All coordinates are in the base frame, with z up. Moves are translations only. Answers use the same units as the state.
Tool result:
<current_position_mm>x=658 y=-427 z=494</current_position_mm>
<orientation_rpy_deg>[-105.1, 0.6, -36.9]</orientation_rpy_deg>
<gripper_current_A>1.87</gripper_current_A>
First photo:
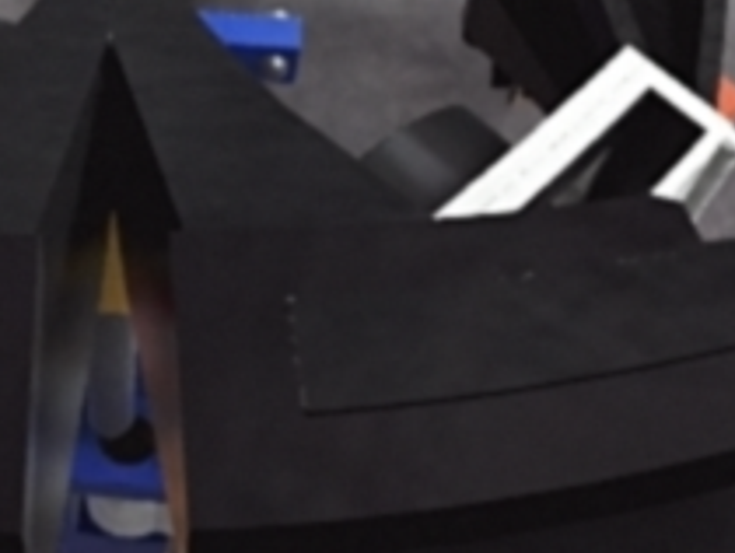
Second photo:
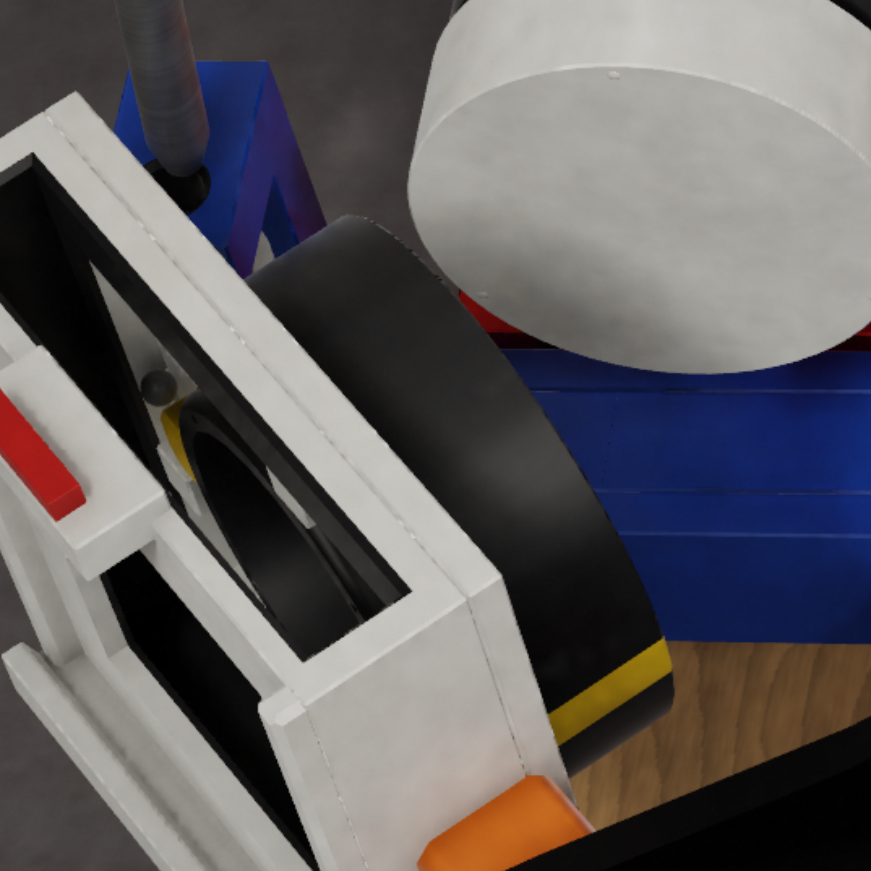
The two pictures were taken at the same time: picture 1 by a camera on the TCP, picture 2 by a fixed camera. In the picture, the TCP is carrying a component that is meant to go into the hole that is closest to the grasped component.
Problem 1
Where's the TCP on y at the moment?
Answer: -427
